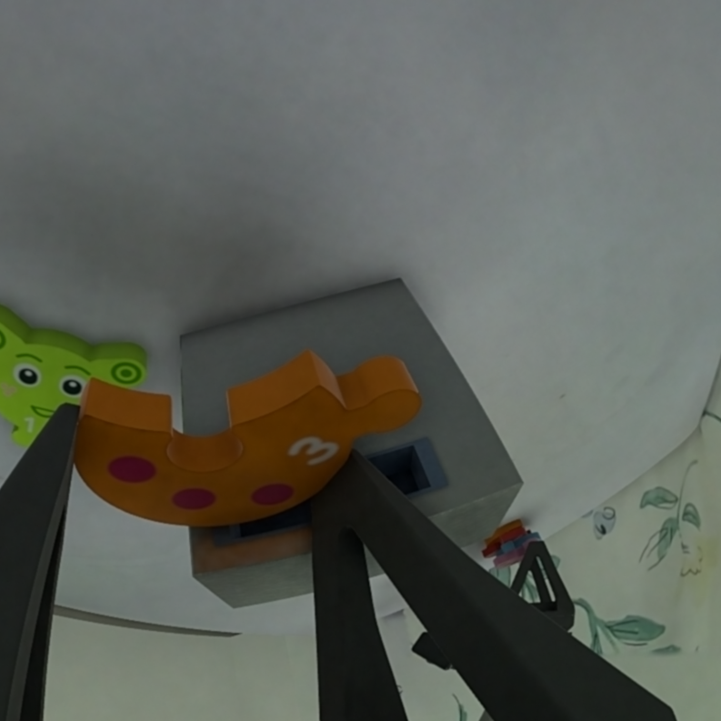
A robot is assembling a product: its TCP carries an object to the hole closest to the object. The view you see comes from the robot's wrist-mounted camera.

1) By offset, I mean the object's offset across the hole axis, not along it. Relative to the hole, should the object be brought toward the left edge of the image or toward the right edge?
It should be brought toward the right edge.

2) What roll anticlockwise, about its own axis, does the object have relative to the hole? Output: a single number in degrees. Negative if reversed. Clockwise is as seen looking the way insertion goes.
0

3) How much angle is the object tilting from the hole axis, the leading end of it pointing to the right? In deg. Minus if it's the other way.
1

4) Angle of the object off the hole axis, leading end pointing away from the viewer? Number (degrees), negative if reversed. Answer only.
-1

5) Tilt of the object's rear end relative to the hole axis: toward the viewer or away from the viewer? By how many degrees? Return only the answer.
Away, 1°

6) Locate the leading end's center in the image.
(248, 505)

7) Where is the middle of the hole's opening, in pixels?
(326, 493)

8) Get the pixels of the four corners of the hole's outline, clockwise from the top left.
(225, 494), (413, 444), (431, 486), (231, 539)

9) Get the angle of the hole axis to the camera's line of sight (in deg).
27°

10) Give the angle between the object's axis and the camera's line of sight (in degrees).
30°

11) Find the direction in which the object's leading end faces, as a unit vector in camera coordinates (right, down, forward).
[0.24, 0.70, 0.67]

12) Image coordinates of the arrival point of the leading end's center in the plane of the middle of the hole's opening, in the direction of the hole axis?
(250, 509)
